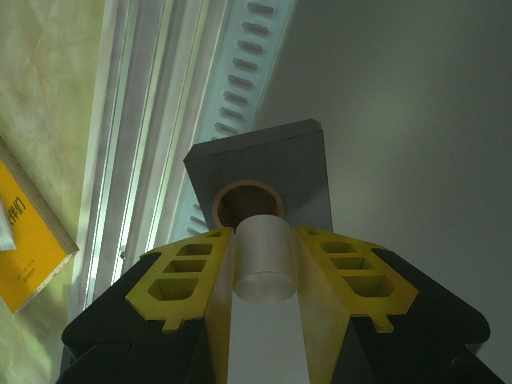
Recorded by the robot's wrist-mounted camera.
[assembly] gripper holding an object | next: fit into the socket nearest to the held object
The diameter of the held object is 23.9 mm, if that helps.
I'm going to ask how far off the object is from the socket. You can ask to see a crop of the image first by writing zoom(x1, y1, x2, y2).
zoom(130, 150, 330, 350)
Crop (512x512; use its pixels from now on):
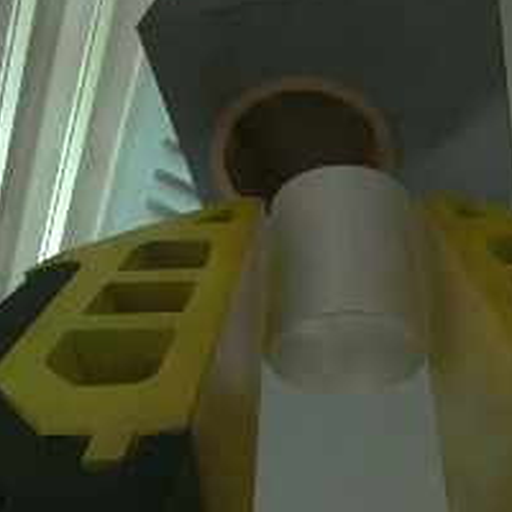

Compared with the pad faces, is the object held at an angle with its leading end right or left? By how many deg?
right, 1°

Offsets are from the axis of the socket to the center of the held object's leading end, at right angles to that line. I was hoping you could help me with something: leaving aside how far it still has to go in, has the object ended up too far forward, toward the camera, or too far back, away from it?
back

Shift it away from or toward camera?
Toward

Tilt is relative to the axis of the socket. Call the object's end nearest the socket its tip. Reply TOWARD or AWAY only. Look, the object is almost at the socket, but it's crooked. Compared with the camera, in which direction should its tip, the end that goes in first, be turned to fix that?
AWAY

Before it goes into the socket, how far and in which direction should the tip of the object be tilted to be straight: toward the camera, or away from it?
14° away from the camera

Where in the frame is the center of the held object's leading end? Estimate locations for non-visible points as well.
(341, 214)

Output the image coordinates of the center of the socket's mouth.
(302, 160)

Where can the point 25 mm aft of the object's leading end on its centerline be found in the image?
(346, 351)

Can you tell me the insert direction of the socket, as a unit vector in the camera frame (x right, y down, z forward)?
[-0.01, -0.46, 0.89]

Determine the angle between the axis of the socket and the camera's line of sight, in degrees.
32°

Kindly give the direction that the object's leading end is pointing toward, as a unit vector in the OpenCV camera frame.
[-0.01, -0.66, 0.75]

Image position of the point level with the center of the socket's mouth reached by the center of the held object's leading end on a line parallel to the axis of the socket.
(339, 185)

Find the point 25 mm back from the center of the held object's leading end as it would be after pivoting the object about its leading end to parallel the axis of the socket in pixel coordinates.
(347, 324)
